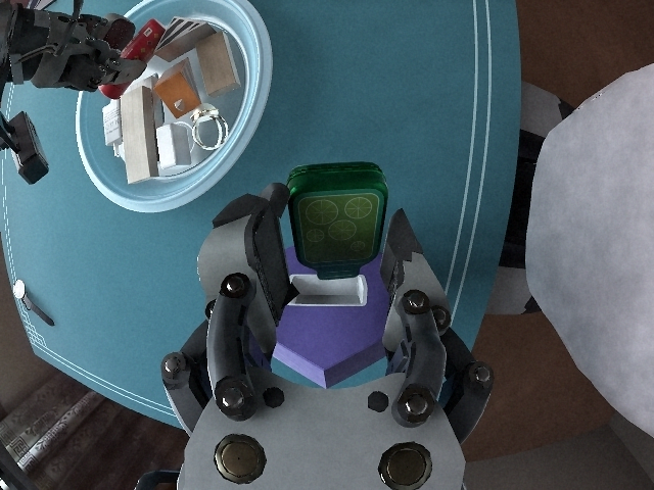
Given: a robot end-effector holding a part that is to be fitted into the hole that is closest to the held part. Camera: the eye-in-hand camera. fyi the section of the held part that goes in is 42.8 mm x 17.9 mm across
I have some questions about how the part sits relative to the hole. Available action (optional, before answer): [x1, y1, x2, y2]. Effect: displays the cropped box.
[220, 100, 450, 330]
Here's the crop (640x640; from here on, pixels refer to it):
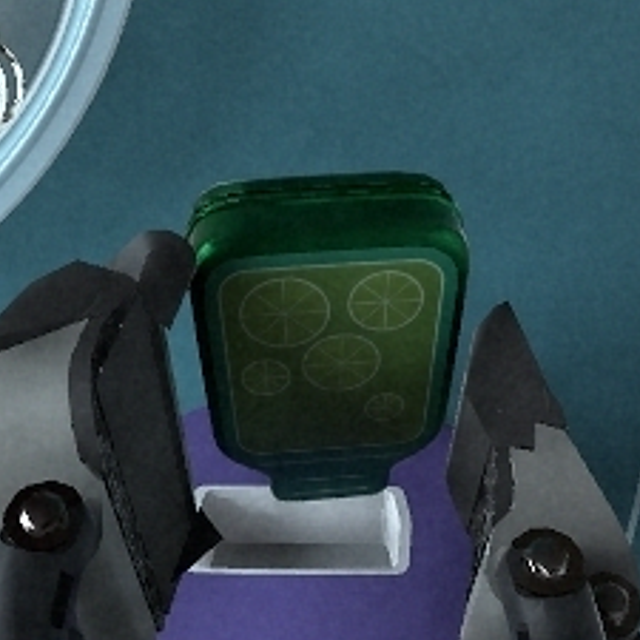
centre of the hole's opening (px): (297, 528)
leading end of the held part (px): (326, 469)
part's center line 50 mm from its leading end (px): (326, 276)

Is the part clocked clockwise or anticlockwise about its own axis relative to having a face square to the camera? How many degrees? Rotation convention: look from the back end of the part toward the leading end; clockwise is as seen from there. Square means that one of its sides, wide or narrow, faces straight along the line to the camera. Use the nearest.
anticlockwise, 6°

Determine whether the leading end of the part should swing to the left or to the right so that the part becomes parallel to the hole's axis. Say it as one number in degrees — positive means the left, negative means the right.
0

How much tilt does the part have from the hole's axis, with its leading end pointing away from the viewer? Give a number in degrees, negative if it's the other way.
0

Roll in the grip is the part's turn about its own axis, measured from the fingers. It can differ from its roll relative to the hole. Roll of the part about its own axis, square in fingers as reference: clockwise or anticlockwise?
anticlockwise

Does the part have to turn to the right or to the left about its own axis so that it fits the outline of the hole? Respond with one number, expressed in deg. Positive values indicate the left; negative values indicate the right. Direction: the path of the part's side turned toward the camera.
6

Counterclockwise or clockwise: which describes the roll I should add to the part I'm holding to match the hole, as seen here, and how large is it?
Clockwise, 6°.

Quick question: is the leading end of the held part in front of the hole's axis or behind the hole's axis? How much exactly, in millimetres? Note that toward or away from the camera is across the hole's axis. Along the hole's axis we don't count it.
in front, 0.4 mm
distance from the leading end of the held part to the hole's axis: 6.7 mm
